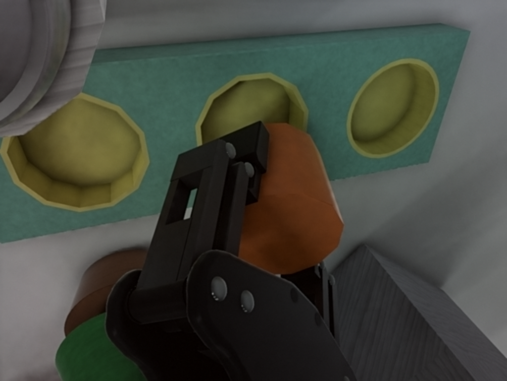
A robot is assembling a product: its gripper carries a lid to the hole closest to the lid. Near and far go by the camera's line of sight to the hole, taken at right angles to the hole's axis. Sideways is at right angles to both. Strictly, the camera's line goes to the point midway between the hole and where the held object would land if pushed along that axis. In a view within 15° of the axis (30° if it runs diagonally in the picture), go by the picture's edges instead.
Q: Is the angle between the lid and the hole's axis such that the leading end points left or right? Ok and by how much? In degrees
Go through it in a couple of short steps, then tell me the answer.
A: Leading end at (269, 165)
30 mm back along its center line: (277, 218)
If it were straight, that would be at (297, 207)
The difference has a component of 22.3 px left
At about 2.78 px/mm, that's 22.3 / 2.78 = 8.0 mm
Its back end leans asin(8.0 / 30) = 15° that way, so its leading end points right
=> right, 15°
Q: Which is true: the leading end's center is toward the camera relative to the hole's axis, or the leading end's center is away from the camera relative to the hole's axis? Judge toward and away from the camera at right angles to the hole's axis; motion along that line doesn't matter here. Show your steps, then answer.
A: Leading end at (269, 165), hole at (254, 132)
Gap along the axis ≈ 11.8 mm
Pushed straight in, it lands at (260, 152)
Its miss has a component of 20.2 px away from the camera
Scale that way ≈ 1.93 px/mm
Offset = 20.2 / 1.93 = 10.5 mm
=> away
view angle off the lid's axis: 39°
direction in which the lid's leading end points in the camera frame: [-0.07, -0.68, 0.73]
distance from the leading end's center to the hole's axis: 10.9 mm
